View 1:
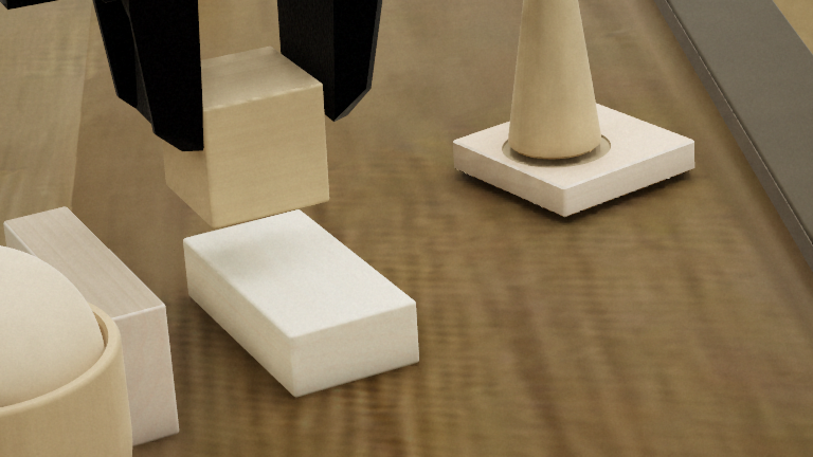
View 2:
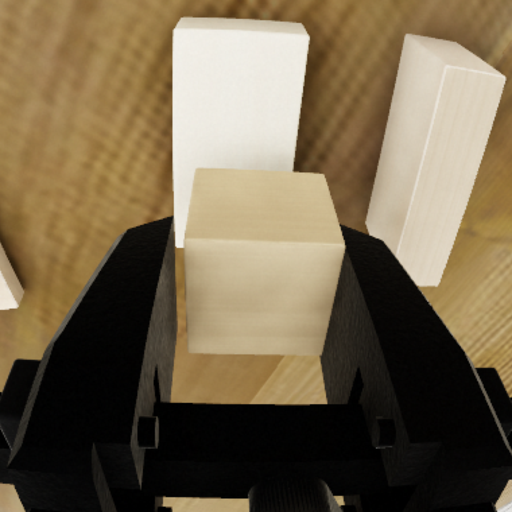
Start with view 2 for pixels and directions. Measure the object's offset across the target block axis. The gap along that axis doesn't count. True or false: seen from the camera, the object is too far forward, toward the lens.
False
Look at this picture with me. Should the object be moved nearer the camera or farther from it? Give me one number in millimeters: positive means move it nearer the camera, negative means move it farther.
+11.0 mm
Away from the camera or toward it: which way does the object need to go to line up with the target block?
toward
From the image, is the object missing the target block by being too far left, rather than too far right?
No
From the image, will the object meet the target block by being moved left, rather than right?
Yes
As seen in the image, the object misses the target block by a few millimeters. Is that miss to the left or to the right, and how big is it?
To the right, 4.7 mm
